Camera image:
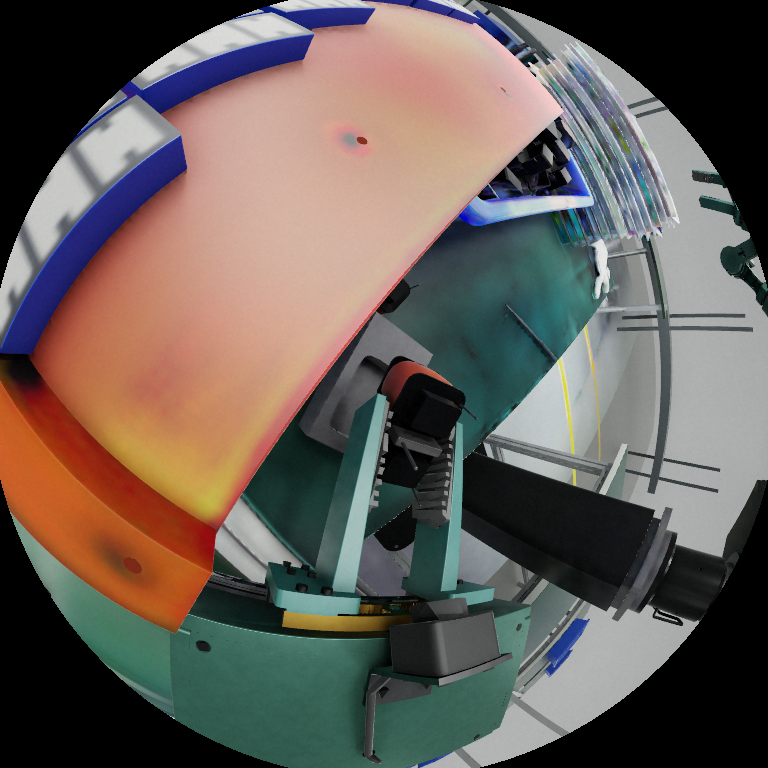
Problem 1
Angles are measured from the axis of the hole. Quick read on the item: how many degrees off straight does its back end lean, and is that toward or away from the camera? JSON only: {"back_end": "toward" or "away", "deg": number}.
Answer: {"back_end": "toward", "deg": 8.6}
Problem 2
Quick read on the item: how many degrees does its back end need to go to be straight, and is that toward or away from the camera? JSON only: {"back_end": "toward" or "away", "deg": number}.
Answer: {"back_end": "away", "deg": 8.6}
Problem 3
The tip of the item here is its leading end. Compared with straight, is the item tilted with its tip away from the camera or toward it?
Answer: It's tilted with its tip away from the camera.
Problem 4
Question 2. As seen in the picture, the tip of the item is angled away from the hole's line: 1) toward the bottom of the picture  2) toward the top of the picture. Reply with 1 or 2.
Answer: 2
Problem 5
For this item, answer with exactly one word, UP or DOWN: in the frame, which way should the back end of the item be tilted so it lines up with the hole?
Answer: UP
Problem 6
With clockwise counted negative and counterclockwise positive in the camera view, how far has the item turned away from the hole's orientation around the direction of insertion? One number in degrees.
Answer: +10.1°
